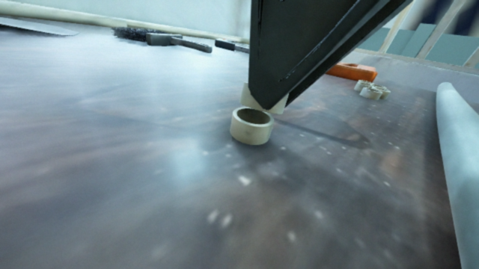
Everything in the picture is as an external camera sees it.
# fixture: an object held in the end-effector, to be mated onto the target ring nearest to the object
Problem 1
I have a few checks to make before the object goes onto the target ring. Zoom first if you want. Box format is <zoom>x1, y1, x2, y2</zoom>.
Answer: <zoom>210, 50, 310, 150</zoom>
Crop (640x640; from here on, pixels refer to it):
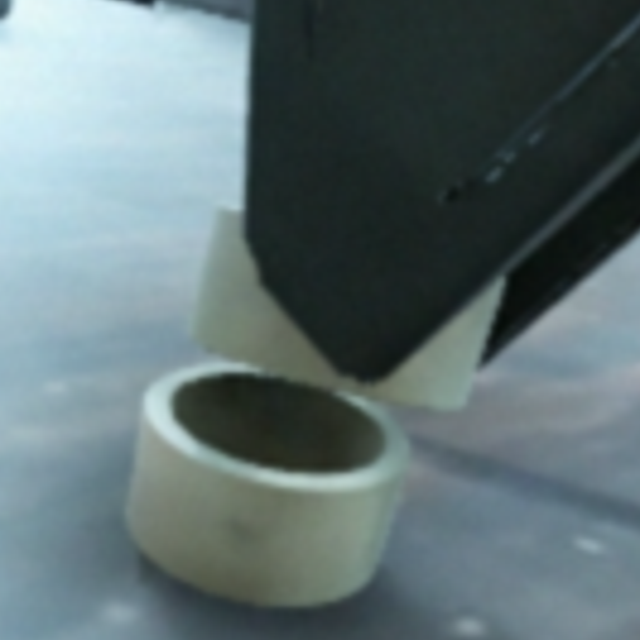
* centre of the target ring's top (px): (278, 419)
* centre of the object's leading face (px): (323, 369)
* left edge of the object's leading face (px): (186, 333)
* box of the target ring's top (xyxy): [142, 362, 411, 490]
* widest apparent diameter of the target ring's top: 274 px
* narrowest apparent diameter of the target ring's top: 115 px
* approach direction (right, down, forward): [-0.16, 0.83, 0.53]
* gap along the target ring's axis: 0.005 m
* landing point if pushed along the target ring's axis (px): (307, 430)
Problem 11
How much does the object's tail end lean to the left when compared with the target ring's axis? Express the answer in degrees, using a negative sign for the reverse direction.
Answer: -1.9
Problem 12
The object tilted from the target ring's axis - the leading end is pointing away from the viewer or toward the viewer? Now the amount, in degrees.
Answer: 14.9 degrees toward
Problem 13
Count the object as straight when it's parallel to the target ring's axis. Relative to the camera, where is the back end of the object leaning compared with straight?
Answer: Away from the camera
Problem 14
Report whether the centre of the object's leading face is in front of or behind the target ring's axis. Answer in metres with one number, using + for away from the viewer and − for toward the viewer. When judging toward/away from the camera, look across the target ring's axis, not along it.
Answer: -0.001
